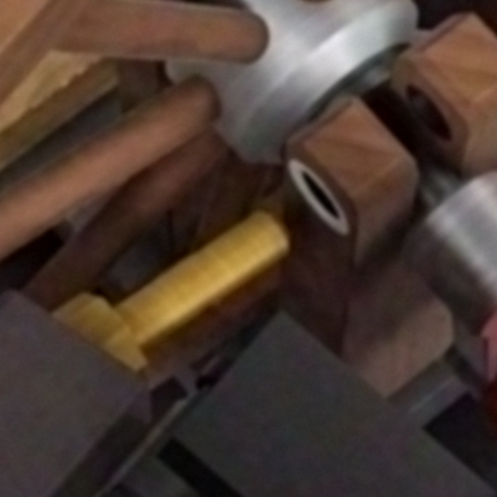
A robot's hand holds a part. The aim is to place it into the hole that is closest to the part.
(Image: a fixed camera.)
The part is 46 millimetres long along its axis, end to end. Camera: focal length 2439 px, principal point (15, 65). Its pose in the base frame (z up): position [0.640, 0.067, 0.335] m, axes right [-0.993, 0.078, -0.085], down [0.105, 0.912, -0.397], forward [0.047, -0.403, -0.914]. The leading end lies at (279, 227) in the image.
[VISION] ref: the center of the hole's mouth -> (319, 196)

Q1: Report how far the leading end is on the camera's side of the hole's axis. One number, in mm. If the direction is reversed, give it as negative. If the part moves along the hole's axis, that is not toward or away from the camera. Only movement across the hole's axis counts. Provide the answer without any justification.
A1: 0

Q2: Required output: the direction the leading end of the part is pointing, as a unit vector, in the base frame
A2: [-0.84, -0.52, -0.14]

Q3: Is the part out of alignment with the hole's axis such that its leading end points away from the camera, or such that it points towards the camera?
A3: Away

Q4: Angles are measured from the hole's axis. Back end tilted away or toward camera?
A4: toward

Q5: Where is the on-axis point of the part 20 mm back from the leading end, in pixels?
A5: (117, 337)

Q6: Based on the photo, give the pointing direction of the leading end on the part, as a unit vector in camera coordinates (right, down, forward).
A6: [0.81, -0.51, 0.30]

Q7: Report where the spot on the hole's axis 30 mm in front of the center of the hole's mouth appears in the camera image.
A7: (79, 381)

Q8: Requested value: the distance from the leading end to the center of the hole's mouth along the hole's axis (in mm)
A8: 5 mm

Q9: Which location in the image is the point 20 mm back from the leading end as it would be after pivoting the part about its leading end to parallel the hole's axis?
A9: (119, 351)

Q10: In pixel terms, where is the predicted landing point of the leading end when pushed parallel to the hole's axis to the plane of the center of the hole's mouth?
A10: (319, 196)
